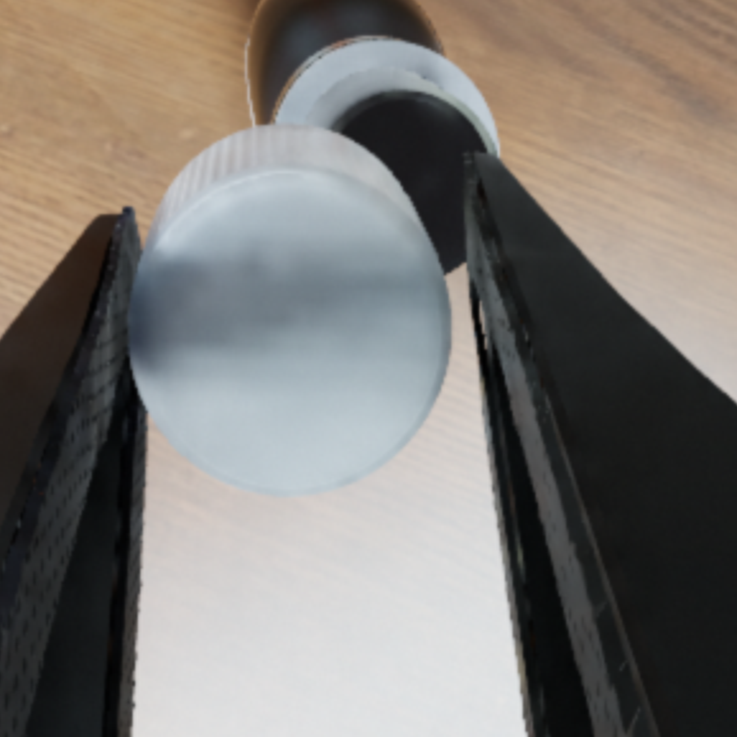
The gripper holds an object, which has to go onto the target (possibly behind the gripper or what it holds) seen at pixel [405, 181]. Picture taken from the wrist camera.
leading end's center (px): (285, 263)
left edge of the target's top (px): (306, 181)
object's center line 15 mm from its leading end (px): (290, 327)
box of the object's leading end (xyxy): [145, 122, 423, 405]
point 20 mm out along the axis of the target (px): (442, 228)
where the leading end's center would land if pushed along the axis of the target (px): (284, 254)

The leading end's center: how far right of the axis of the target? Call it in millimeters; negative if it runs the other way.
-13.6

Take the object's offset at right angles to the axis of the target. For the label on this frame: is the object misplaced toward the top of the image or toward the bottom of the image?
Bottom

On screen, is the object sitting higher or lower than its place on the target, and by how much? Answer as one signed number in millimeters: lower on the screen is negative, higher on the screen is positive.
-7.8 mm

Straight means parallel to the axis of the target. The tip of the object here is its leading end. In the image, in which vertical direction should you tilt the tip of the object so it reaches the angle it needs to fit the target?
Down

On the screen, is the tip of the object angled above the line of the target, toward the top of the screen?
Yes
